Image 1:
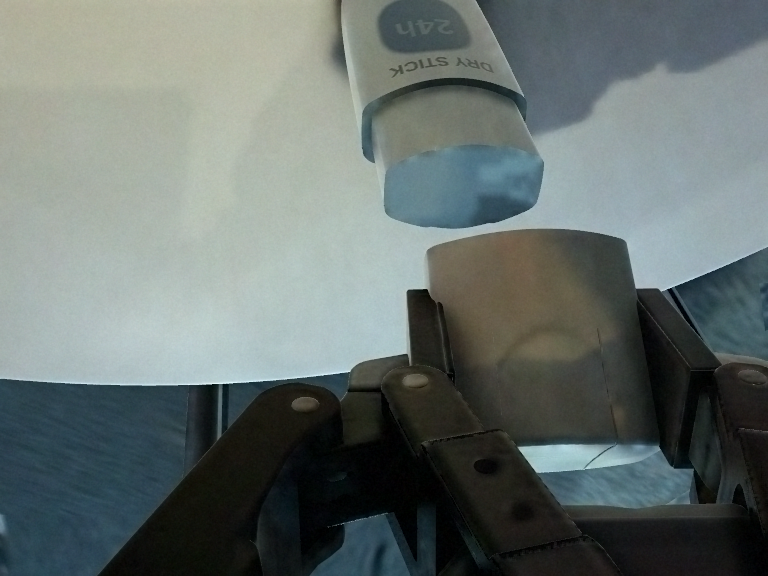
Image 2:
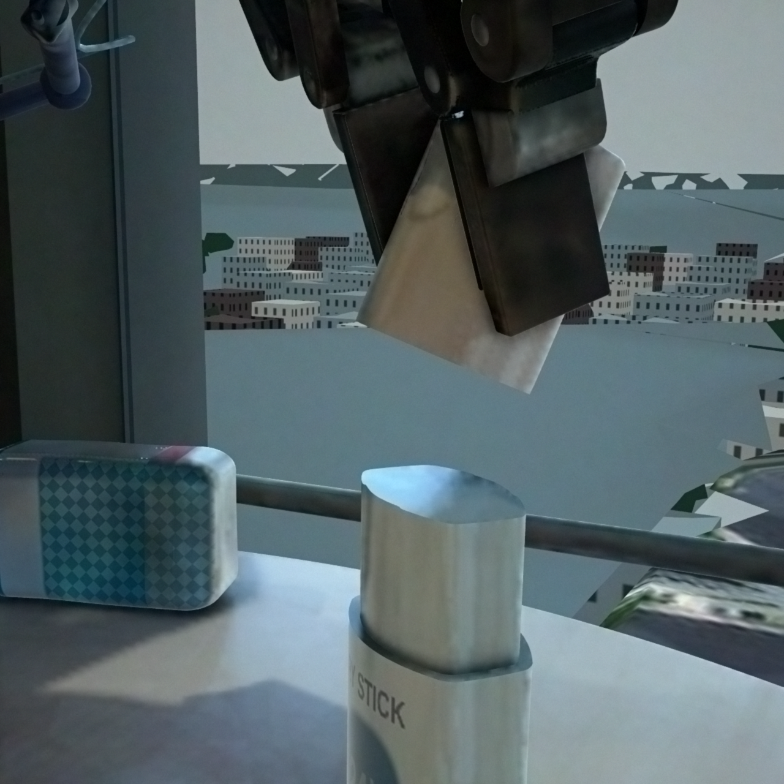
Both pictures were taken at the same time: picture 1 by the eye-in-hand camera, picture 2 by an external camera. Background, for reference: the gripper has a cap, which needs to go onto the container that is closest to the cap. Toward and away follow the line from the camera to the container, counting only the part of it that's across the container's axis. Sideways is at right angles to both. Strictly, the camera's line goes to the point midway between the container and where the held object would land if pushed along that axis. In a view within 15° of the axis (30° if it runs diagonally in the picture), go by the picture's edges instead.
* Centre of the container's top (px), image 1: (463, 188)
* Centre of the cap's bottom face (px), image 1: (521, 259)
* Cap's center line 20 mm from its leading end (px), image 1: (531, 342)
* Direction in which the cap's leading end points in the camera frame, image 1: [-0.03, -0.91, 0.41]
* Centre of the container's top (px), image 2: (438, 489)
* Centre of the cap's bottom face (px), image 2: (436, 356)
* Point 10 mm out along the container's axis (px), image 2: (440, 436)
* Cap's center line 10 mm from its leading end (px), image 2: (457, 308)
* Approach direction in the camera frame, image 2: [-0.02, 0.99, 0.16]
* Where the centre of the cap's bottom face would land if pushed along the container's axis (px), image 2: (433, 477)
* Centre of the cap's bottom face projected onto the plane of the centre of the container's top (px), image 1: (498, 196)
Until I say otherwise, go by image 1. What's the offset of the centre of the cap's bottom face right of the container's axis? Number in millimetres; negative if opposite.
7.2
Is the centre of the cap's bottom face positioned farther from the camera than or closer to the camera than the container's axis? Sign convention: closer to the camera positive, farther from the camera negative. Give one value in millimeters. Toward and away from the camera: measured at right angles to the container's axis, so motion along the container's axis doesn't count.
-6.2
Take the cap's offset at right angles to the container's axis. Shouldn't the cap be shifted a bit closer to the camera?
Yes
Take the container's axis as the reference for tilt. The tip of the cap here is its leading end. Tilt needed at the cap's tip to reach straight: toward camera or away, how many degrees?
Away, 19.1°
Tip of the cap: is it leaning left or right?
Right.
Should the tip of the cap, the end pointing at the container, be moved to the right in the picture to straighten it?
No
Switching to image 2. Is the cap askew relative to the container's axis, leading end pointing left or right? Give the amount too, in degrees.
21.4 deg left
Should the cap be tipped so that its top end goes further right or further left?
left
